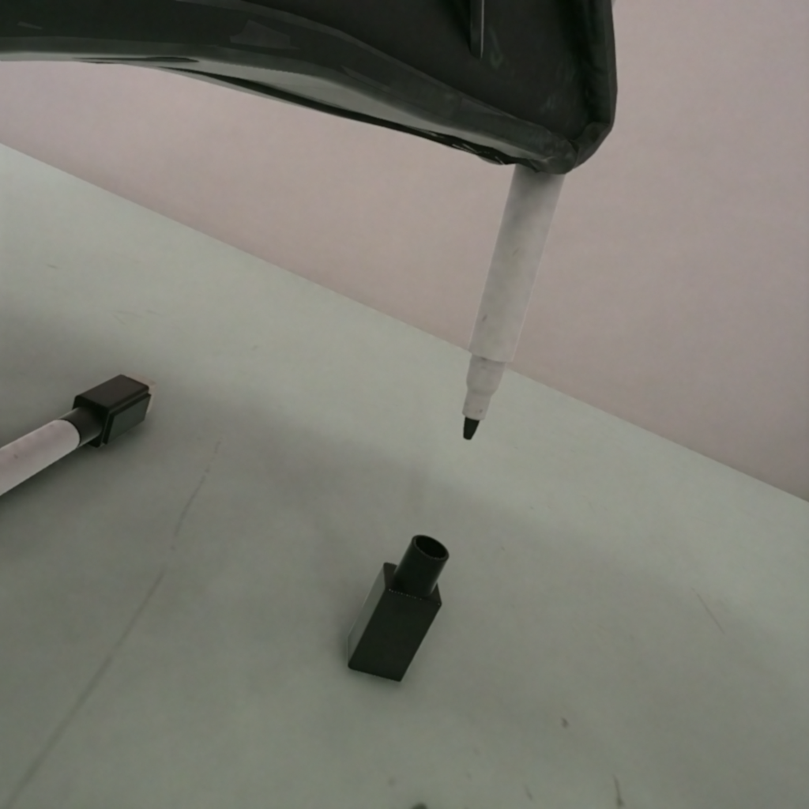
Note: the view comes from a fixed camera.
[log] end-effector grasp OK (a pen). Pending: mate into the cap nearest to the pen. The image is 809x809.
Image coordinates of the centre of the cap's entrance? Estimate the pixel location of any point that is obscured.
[430, 547]
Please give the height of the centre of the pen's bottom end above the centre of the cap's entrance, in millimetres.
26.5 mm
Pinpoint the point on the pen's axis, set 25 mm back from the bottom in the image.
[499, 321]
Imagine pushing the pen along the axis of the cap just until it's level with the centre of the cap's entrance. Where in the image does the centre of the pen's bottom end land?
[415, 542]
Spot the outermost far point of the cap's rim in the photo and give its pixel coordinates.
[434, 540]
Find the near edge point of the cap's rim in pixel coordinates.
[427, 554]
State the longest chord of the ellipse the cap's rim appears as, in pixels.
34 px
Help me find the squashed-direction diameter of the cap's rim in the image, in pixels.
16 px
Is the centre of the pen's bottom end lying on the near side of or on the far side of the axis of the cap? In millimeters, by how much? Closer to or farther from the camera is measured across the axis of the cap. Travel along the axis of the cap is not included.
near side, 1.2 mm
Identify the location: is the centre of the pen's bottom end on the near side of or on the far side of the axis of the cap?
near side
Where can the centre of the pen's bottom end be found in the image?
[466, 439]
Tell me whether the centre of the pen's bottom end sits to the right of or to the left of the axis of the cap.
left
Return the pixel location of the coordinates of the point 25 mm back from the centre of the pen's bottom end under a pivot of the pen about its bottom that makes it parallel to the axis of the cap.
[521, 329]
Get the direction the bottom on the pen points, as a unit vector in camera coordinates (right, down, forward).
[-0.22, 0.93, 0.31]
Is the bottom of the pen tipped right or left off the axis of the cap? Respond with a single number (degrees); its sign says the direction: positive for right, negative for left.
10
